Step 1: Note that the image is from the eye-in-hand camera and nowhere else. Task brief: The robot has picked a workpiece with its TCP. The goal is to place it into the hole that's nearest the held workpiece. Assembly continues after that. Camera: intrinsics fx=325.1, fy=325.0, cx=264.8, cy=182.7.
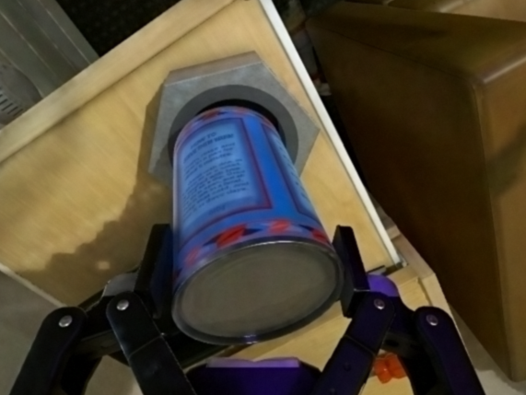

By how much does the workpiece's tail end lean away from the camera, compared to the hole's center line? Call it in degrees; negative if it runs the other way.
8.4

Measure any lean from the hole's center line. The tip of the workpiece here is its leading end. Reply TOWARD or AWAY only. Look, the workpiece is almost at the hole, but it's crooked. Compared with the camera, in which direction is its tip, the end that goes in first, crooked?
TOWARD

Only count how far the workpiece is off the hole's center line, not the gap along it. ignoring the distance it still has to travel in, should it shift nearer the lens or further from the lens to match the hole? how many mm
further from the lens, 7 mm

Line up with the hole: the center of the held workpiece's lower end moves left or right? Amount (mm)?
5 mm right

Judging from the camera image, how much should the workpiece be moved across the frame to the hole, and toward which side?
5 mm toward the right

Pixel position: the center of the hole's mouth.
(235, 150)

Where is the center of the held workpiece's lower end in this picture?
(229, 155)

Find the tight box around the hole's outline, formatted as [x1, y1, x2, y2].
[181, 98, 285, 194]

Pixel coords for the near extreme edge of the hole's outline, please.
(227, 99)

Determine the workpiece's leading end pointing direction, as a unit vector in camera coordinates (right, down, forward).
[-0.21, -0.62, 0.76]

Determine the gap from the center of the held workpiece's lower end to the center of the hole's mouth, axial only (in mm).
21

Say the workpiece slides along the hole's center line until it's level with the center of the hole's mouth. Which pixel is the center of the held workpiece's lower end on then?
(227, 142)

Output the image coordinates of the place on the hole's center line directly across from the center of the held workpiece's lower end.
(237, 163)

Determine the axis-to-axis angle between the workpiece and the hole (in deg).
8.9
